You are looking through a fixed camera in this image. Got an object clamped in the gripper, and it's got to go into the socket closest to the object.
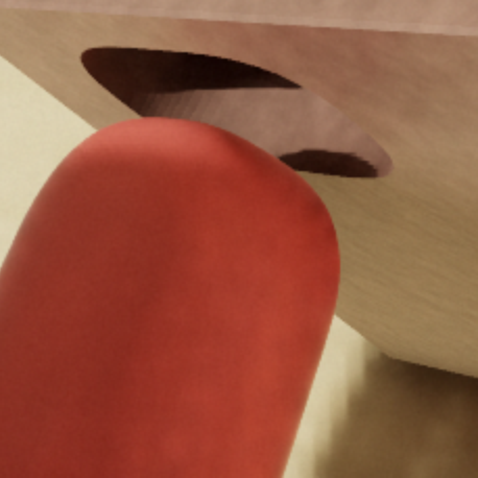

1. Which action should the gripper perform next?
Swing the object's tail end 6.4 degrees left and 4.0 degrees to the near side, pivoting on its leading end. Move the object 1 mm left and 2 mm to the far side. Then guide it straight in.

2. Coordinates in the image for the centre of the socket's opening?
(230, 112)

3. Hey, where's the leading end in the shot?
(224, 136)

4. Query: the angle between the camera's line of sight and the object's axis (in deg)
78.5 degrees

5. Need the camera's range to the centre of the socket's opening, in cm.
21.0 cm

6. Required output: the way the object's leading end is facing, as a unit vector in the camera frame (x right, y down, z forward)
[0.36, -0.89, 0.27]

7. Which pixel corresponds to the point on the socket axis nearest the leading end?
(216, 138)

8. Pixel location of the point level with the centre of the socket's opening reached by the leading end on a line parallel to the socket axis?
(239, 110)

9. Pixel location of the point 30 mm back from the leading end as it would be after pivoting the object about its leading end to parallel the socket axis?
(70, 426)
